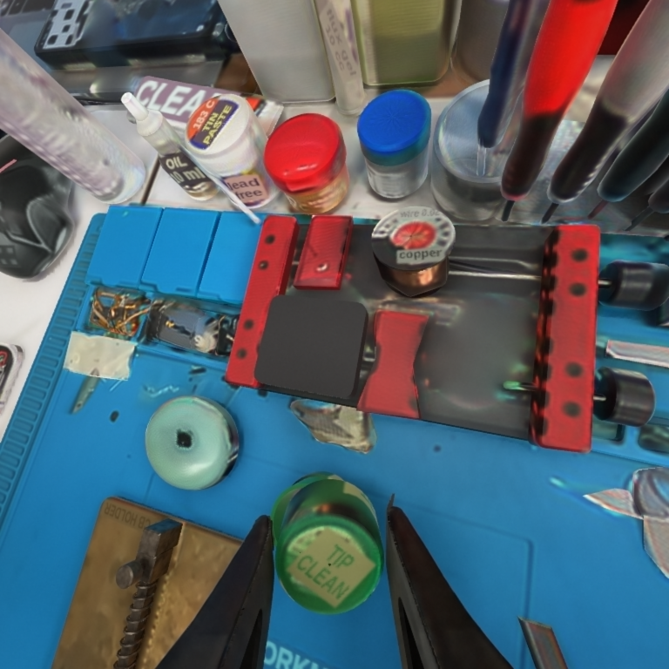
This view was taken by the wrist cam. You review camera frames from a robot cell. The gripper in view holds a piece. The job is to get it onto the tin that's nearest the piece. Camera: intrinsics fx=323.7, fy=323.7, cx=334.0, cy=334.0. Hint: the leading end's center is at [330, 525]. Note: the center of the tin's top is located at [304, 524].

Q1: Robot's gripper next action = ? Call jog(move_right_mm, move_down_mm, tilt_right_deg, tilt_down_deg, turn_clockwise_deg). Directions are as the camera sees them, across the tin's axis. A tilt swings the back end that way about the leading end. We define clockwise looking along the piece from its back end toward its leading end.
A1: jog(-10.9, 2.4, -14, -15, 0)
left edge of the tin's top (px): [269, 521]
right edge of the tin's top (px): [342, 527]
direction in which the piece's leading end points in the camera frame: [-0.01, -0.01, 1.00]
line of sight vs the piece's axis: 31 degrees
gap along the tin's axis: 7 mm
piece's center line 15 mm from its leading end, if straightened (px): [316, 543]
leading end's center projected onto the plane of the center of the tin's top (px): [335, 519]
